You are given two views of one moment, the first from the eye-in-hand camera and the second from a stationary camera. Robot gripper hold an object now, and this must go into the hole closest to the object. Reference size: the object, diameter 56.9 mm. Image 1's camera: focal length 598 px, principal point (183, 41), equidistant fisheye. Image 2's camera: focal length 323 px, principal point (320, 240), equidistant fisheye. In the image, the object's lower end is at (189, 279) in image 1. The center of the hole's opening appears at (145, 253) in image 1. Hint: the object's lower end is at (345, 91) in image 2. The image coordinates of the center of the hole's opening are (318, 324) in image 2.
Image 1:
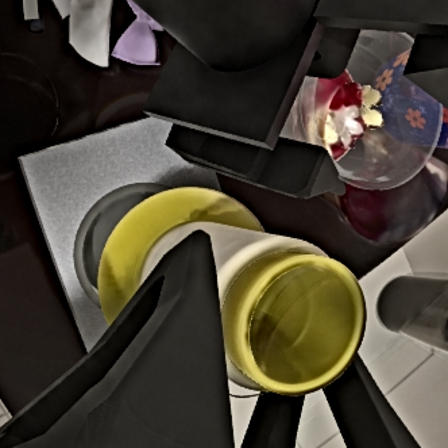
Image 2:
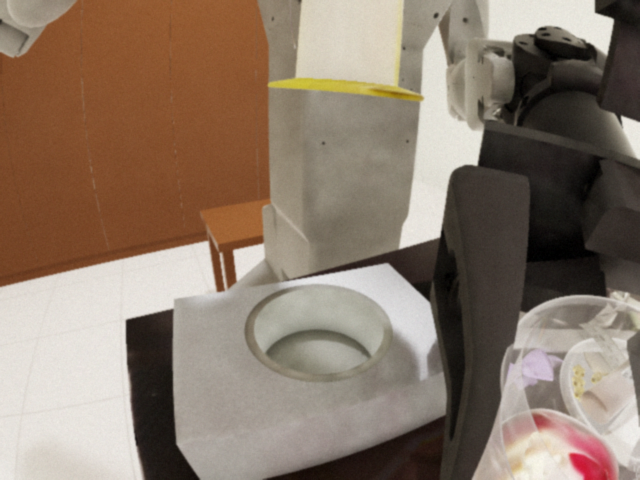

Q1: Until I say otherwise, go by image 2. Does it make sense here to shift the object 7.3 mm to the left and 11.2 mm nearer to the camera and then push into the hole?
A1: Not yet. Swing the object's back end 3° to the left, pivoting on its leading end. Then make that move, and guide it straight in.
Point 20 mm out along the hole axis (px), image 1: (156, 260)
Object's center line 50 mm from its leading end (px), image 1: (264, 308)
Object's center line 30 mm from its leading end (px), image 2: (352, 14)
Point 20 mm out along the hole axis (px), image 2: (319, 288)
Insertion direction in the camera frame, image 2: [-0.02, 0.90, 0.44]
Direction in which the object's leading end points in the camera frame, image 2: [-0.07, 0.89, 0.46]
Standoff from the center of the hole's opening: 97.8 mm
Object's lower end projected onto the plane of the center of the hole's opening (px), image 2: (335, 310)
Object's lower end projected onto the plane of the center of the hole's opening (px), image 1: (122, 237)
